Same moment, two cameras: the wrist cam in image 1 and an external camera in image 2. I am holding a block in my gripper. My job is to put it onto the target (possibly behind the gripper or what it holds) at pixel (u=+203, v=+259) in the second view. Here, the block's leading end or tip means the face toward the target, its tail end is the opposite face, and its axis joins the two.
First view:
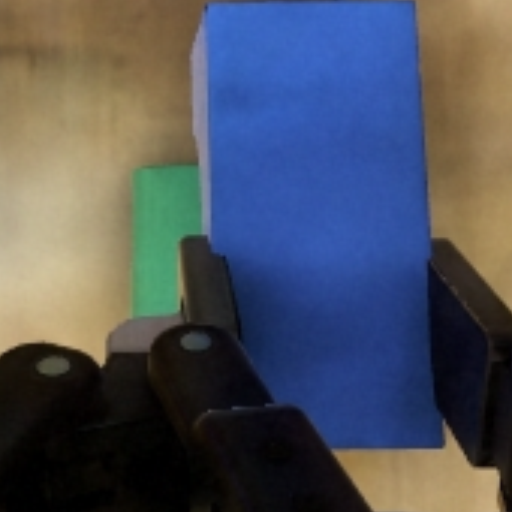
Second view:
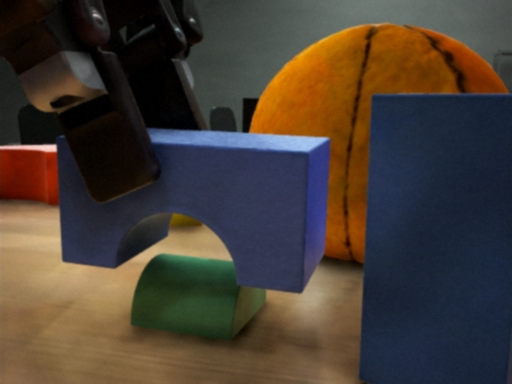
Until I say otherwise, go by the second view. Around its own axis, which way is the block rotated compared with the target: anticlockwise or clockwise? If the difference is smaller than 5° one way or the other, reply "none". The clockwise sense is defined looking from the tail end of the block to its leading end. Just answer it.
none

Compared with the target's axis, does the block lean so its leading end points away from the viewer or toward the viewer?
Away

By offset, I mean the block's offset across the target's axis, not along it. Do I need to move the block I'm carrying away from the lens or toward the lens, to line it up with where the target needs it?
I need to move it away from the lens.

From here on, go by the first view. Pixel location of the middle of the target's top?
(213, 247)

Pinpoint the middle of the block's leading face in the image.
(283, 226)

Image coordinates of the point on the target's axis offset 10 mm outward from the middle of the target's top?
(215, 247)

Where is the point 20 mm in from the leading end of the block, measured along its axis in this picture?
(301, 222)

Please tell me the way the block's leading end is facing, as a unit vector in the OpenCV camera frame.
[0.00, 0.15, 0.99]

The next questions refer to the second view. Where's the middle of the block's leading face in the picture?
(198, 258)

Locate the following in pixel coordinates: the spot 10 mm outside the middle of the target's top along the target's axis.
(202, 231)

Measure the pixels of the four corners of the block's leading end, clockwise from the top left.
(61, 262), (122, 231), (324, 254), (302, 295)

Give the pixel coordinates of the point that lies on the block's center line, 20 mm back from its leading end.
(198, 196)

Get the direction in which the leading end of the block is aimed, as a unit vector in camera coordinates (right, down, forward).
[-0.02, 0.98, 0.21]

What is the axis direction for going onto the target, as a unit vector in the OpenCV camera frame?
[-0.01, 0.99, 0.15]

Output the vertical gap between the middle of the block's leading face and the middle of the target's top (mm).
4.6 mm

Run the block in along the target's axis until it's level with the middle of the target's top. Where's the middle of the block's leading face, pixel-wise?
(198, 272)

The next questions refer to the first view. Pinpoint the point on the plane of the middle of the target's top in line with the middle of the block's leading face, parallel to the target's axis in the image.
(280, 226)

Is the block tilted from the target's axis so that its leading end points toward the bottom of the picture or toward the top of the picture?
Down

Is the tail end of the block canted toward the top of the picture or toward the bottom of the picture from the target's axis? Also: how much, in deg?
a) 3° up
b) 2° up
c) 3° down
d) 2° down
b
